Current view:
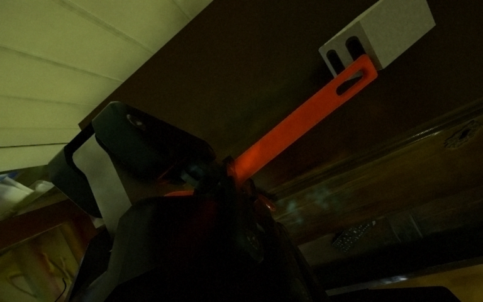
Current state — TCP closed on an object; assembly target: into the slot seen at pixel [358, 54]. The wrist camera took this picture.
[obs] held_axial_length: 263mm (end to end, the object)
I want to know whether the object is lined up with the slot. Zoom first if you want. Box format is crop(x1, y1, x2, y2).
crop(240, 30, 410, 200)
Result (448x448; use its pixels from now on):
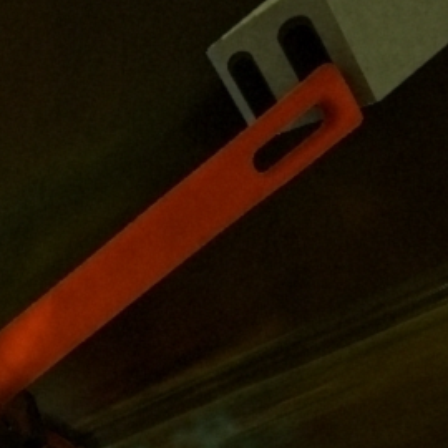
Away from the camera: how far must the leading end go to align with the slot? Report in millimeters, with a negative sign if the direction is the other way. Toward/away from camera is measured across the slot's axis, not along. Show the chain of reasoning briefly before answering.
Leading end at (345, 91), slot at (311, 64)
Gap along the axis ≈ 3.6 mm
Pushed straight in, it lands at (355, 83)
Its miss has a component of 19.5 px toward the camera
Scale that way ≈ 3.13 px/mm
Offset = 19.5 / 3.13 = 6.2 mm
So: 6.2
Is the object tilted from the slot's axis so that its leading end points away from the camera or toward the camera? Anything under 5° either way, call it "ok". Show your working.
If it were straight, the object would be seen about 46° from end-on
It's seen about 54° from end-on
Its tail end leans 54 - 46 = 8° away from the camera, so its leading end points toward the camera
So: toward
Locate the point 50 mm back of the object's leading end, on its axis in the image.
(207, 203)
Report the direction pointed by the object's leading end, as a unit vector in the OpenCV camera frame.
[0.76, -0.64, -0.11]
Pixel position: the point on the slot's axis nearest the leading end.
(302, 71)
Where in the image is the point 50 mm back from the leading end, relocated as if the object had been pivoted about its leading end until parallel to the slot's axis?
(217, 199)
